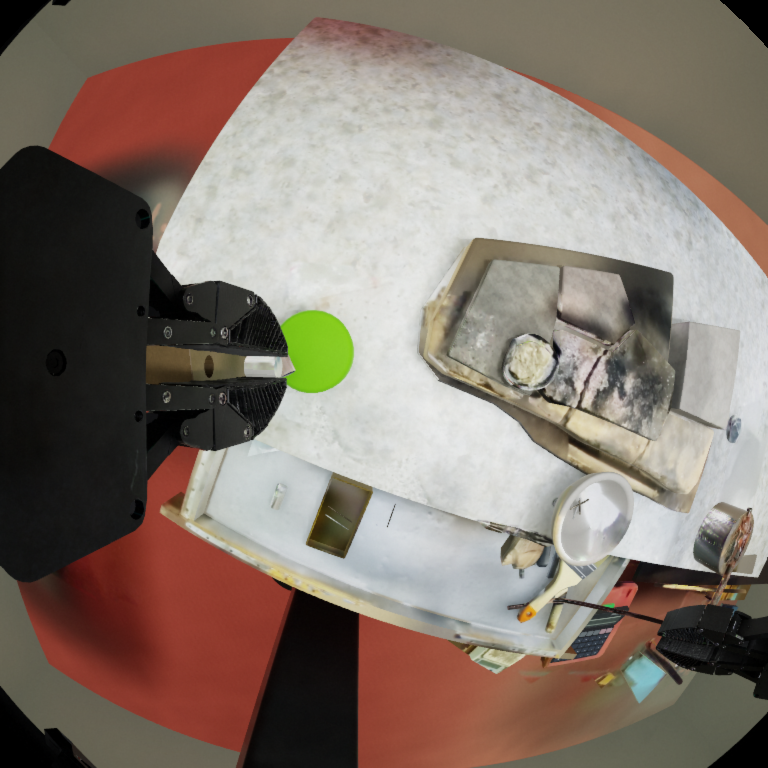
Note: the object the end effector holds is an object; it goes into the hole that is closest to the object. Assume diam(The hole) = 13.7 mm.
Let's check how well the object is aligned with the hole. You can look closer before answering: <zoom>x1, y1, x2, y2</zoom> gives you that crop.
<zoom>180, 320, 310, 450</zoom>
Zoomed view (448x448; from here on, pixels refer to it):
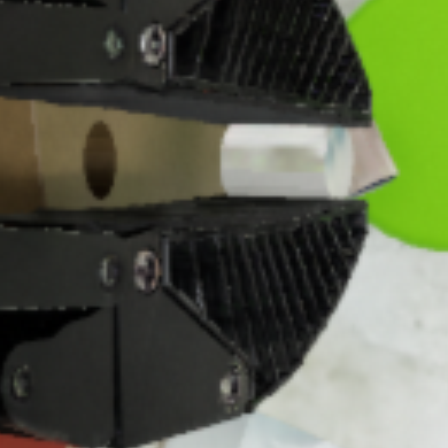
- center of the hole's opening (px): [100, 160]
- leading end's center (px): [235, 160]
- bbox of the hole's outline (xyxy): [83, 121, 116, 200]
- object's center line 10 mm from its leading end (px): [289, 161]
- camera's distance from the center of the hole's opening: 21.7 cm
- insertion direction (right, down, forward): [-1.00, 0.01, -0.05]
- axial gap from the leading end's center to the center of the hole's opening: 26.4 mm
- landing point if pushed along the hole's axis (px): [94, 164]
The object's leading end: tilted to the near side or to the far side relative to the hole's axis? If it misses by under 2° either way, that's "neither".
far side
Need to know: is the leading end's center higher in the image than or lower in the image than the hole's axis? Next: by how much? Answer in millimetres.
lower, 0.6 mm
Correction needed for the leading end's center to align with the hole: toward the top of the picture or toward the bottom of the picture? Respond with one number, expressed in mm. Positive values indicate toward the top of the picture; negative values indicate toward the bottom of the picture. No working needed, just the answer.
0.6
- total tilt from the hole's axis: 7°
